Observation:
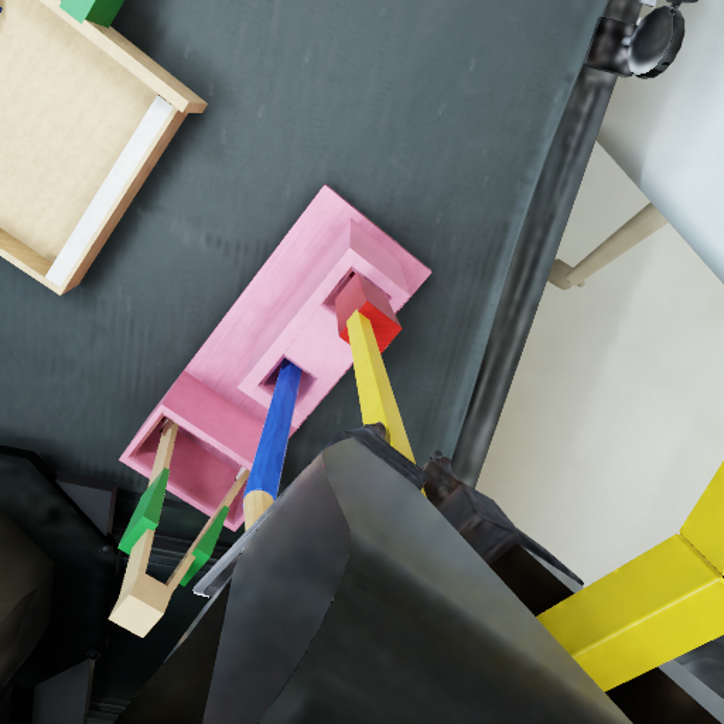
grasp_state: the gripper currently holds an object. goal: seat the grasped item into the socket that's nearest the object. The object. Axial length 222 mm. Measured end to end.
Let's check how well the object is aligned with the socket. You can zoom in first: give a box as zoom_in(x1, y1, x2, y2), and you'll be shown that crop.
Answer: zoom_in(270, 190, 420, 340)
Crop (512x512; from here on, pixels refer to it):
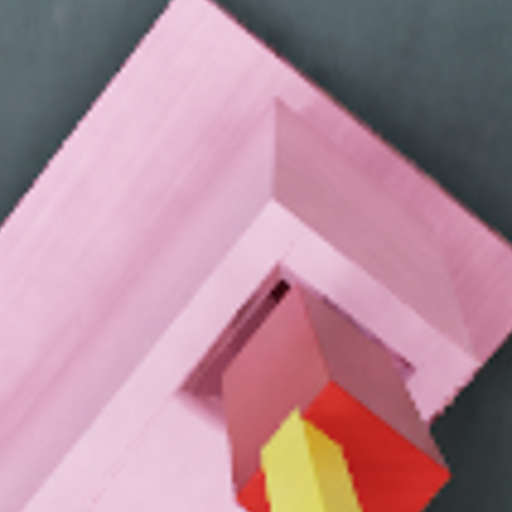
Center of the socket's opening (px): (293, 382)
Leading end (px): (305, 366)
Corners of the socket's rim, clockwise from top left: (279, 264), (412, 369), (306, 495), (173, 395)
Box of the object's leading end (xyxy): [219, 280, 391, 450]
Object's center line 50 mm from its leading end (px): (335, 463)
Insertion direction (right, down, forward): [-0.01, -0.37, 0.93]
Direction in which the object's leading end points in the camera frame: [-0.06, -0.29, 0.95]
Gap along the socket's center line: 12.9 mm
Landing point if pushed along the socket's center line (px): (304, 339)

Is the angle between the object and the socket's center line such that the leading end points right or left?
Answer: Left

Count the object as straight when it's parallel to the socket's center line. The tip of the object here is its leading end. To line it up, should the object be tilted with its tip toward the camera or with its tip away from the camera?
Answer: Tilt it 4° with its tip toward the camera.

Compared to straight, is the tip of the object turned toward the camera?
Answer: No

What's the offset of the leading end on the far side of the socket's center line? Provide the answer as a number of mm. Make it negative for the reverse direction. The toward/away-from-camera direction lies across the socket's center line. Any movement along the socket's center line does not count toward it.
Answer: -5.7

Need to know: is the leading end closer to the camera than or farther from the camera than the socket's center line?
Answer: Closer
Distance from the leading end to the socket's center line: 5.9 mm
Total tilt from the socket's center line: 5°
